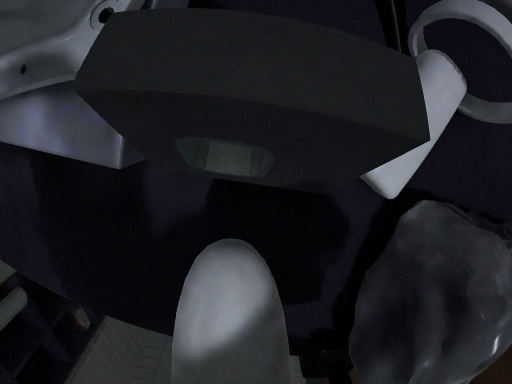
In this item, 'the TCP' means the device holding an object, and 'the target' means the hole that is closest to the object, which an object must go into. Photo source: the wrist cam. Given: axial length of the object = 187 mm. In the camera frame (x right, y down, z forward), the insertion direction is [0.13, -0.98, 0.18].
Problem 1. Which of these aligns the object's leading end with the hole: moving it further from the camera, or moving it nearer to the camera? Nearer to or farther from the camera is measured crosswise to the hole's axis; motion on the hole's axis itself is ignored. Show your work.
Leading end at (230, 239), hole at (224, 161)
Gap along the axis ≈ 28.3 mm
Pushed straight in, it lands at (243, 156)
Its miss has a component of 7.2 px nearer to the camera
Scale that way ≈ 0.81 px/mm
Offset = 7.2 / 0.81 = 8.9 mm
Answer: further
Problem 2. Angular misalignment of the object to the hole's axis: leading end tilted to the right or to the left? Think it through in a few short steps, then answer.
Leading end at (230, 239)
50 mm back along its center line: (231, 372)
If it were straight, that would be at (214, 372)
The difference has a component of 17.5 px to the right
At about 2.79 px/mm, that's 17.5 / 2.79 = 6.3 mm
Its back end leans asin(6.3 / 50) = 7° that way, so its leading end points to the left
Answer: left
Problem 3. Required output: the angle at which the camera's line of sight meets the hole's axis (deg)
74 deg
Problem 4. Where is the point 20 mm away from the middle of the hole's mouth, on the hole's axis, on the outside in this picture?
(216, 213)
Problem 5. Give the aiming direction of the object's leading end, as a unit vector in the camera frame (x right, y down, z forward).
[0.01, -0.99, 0.16]
